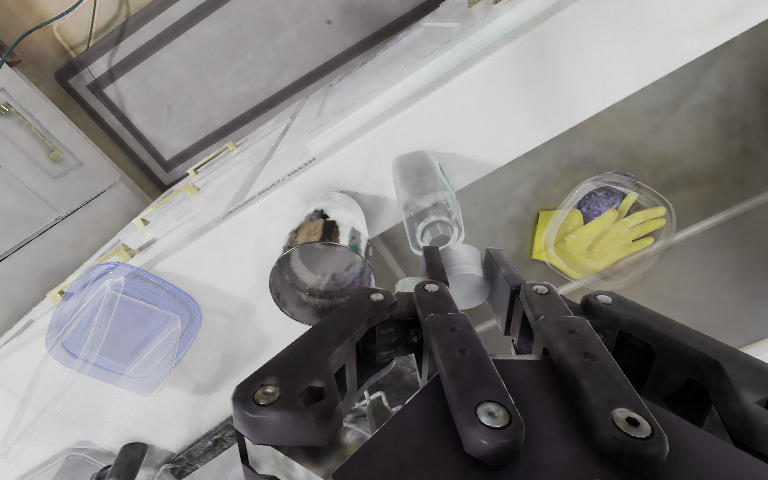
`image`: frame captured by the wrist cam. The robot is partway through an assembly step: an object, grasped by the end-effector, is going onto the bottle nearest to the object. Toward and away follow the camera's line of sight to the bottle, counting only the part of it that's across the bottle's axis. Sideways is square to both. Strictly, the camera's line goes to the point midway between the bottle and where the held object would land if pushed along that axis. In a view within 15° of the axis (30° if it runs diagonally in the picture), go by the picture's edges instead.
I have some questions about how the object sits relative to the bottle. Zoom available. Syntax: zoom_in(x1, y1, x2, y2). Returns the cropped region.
zoom_in(390, 160, 530, 300)
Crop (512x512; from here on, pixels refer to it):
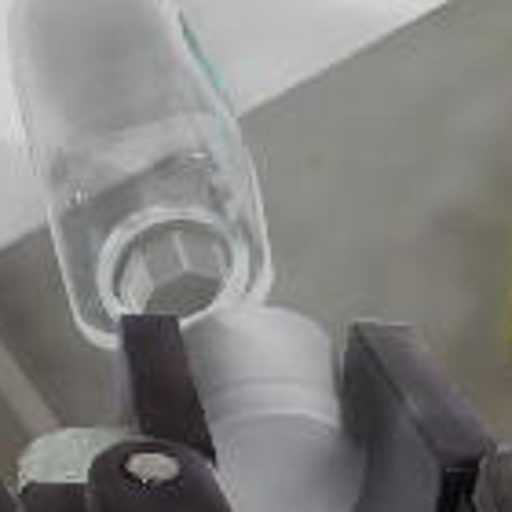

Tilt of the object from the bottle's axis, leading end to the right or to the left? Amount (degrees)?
Right, 8°

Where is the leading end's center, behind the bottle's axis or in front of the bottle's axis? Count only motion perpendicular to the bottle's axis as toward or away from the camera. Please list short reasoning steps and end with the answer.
Leading end at [245, 374], bottle at [189, 316]
Gap along the axis ≈ 32.7 mm
Pushed straight on, it lands at [194, 251]
Its miss has a component of 58.8 px toward the viewer
Scale that way ≈ 5.68 px/mm
Offset = 58.8 / 5.68 = 10.4 mm
Answer: In front

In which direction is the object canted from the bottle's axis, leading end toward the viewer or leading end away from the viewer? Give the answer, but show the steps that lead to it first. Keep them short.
Leading end at [245, 374]
10 mm back along its center line: [256, 430]
If it were straight, that would be at [264, 420]
The difference has a component of 7.7 px away from the viewer
At about 6.57 px/mm, that's 7.7 / 6.57 = 1.2 mm
Its back end leans asin(1.2 / 10) = 7° that way, so its leading end points toward the viewer
Answer: Toward

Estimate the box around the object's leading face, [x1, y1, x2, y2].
[153, 304, 337, 438]

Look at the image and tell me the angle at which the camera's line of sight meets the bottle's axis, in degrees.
33°

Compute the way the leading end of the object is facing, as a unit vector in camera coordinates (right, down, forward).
[0.02, -0.63, 0.77]

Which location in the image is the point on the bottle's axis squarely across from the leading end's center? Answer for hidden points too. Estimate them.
[238, 445]

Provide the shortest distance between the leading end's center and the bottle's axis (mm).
11.2 mm
